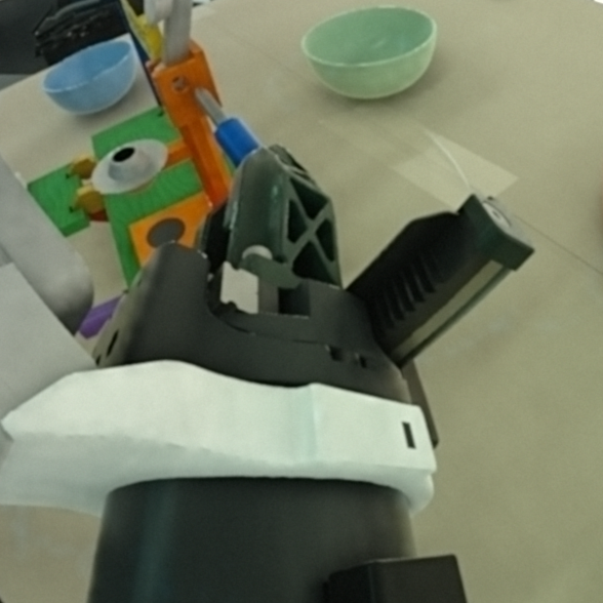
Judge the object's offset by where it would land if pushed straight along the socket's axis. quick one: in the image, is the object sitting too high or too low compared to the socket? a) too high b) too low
b

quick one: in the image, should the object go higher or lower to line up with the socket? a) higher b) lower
a

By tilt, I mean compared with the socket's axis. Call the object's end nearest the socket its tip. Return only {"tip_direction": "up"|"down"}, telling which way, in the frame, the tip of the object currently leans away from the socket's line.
{"tip_direction": "up"}

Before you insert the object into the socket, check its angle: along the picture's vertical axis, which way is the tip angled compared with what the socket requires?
Up

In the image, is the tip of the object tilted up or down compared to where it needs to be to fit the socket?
up

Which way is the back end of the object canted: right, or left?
It's canted right.

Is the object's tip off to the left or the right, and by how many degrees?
The left, 9°

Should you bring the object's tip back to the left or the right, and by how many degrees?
The right, 9°

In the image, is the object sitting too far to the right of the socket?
Yes
